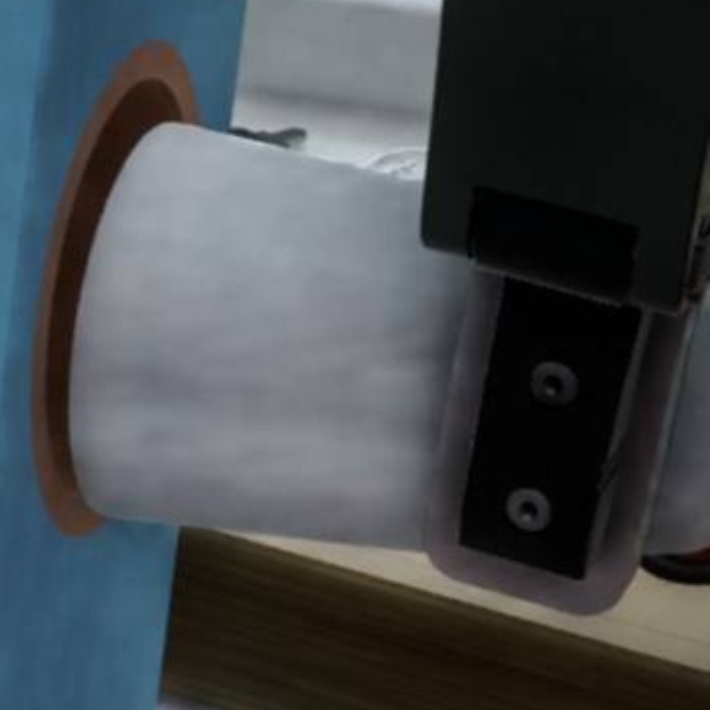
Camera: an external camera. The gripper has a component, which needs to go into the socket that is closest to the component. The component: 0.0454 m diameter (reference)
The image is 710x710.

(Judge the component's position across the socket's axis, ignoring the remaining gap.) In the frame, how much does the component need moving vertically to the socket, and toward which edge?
3.0 mm, toward the top edge

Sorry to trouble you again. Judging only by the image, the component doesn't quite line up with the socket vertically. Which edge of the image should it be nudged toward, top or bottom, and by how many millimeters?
Top, 3.0 mm

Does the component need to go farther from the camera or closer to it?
Closer to the camera, by 1.3 mm.
